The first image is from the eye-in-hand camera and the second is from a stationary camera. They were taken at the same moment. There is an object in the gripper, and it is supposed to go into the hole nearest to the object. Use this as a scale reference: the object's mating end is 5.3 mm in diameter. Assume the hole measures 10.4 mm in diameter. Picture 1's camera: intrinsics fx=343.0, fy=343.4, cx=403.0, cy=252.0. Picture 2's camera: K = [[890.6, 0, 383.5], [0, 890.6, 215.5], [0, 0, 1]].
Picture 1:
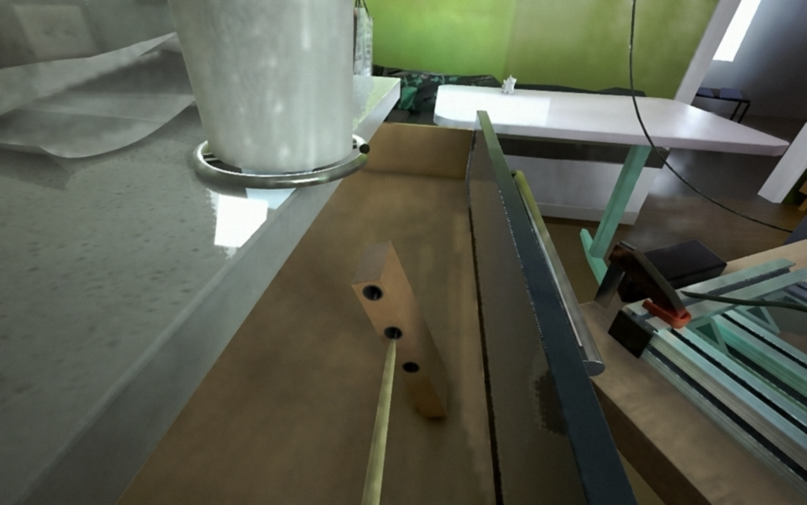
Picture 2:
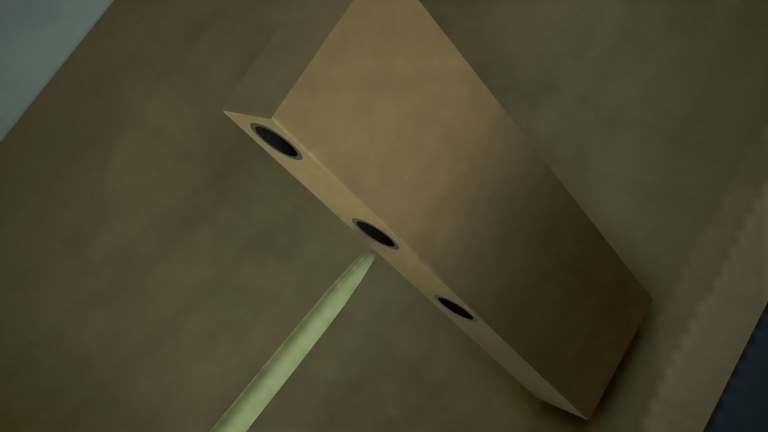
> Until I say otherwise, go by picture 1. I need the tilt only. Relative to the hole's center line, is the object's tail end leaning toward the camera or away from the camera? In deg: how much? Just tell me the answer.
17.7° toward
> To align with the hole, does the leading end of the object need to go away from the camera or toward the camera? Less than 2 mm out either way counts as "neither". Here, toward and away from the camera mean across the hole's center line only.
toward
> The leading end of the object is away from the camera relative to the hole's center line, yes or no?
yes
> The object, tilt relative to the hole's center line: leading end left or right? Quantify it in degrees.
1.0° left
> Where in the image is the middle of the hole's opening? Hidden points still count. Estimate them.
[393, 333]
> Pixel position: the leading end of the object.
[393, 339]
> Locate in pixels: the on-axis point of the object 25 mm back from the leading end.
[390, 362]
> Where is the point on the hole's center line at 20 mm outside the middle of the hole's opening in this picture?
[389, 357]
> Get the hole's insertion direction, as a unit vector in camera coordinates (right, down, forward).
[0.11, -0.56, 0.82]
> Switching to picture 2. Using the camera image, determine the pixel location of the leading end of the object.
[372, 251]
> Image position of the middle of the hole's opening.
[375, 234]
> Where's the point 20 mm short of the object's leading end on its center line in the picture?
[323, 312]
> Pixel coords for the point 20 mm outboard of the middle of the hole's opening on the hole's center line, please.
[330, 305]
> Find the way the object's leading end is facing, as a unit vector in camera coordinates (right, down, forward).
[0.55, -0.66, 0.51]
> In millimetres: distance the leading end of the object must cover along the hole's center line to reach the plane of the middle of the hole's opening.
3.5 mm
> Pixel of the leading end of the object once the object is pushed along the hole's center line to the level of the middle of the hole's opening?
[380, 239]
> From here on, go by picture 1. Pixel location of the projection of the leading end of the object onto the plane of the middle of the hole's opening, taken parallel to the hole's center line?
[393, 335]
